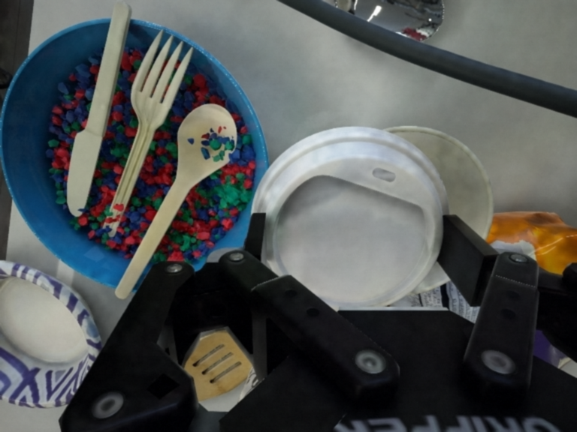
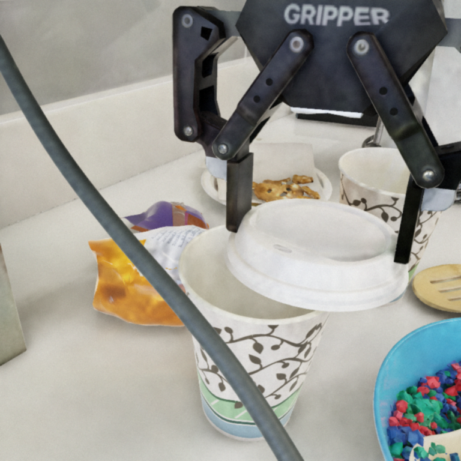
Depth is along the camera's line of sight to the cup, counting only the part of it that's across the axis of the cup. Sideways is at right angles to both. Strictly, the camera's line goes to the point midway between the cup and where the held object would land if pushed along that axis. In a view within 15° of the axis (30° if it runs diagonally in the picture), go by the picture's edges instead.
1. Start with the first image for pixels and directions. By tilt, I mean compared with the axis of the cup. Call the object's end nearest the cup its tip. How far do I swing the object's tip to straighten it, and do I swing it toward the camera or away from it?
6.3°, away from the camera
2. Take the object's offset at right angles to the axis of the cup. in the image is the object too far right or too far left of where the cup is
too far left
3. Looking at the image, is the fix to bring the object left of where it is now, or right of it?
The fix is to bring it right.
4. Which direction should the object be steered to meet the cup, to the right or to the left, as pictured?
It should be steered to the right.
